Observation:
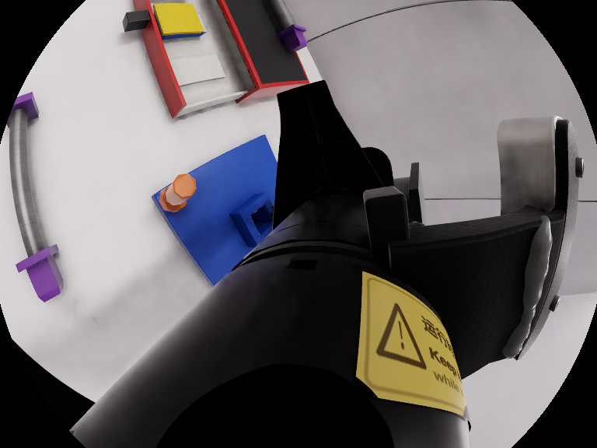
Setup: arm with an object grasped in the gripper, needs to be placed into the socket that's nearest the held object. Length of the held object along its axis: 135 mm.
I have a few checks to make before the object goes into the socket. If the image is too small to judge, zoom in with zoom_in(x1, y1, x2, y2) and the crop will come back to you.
zoom_in(230, 160, 330, 260)
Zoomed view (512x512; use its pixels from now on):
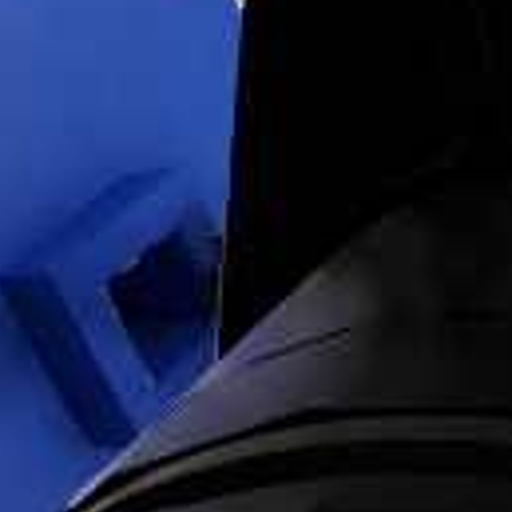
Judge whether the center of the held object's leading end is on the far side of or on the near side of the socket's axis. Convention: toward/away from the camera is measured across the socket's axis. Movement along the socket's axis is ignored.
Far side
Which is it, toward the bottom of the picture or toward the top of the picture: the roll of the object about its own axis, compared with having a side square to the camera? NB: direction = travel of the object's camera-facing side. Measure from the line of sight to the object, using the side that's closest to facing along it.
Down
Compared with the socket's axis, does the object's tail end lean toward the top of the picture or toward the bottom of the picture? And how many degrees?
Up, 2°
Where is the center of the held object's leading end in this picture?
(234, 290)
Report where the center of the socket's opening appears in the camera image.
(166, 305)
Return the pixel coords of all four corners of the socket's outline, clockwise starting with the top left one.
(103, 288), (177, 223), (224, 319), (157, 388)
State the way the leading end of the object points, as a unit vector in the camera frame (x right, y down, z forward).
[-0.79, 0.04, 0.61]
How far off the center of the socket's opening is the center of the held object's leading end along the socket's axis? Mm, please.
8 mm
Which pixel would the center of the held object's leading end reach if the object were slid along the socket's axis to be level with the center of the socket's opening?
(206, 292)
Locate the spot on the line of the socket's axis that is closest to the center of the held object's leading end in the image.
(194, 303)
